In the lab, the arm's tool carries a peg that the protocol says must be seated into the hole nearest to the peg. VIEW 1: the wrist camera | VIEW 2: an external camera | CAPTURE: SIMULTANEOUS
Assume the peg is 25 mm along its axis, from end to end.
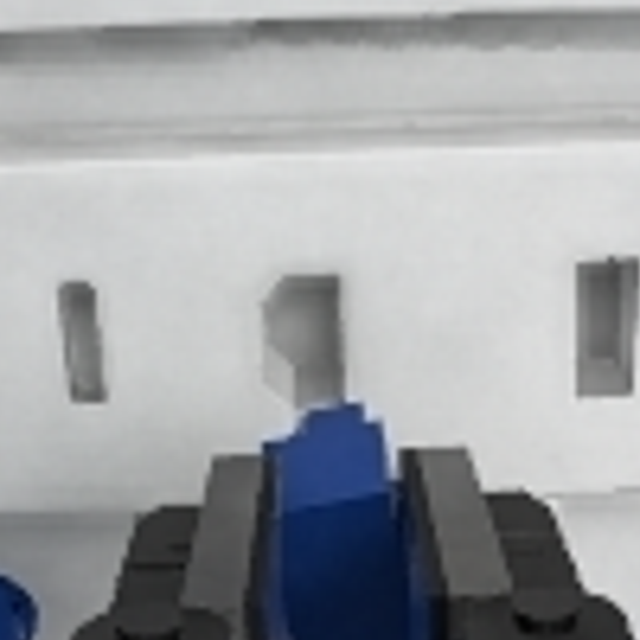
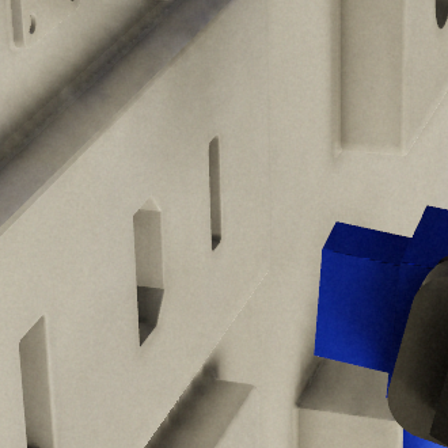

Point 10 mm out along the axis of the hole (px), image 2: (223, 274)
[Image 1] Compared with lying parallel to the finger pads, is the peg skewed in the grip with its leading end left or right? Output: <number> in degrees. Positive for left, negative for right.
0.0
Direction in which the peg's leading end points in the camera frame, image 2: [-0.93, -0.22, 0.30]
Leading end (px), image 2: (327, 284)
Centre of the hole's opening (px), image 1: (300, 344)
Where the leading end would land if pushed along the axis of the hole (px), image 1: (337, 361)
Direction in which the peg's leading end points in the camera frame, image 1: [-0.07, -0.30, 0.95]
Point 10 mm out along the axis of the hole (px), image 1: (300, 386)
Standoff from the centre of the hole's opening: 2.49 cm
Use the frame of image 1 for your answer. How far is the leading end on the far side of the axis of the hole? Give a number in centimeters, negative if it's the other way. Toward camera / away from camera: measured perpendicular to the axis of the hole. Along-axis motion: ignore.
0.24
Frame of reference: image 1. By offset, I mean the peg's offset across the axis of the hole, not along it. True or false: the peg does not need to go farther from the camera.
True
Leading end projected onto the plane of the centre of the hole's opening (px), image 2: (138, 262)
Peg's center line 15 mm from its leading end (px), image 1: (344, 544)
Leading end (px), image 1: (341, 475)
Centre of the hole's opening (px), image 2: (150, 266)
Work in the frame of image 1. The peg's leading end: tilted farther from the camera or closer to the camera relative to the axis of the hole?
Farther
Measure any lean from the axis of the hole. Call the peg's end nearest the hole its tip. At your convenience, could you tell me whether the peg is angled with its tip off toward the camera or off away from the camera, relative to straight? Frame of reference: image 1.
Away
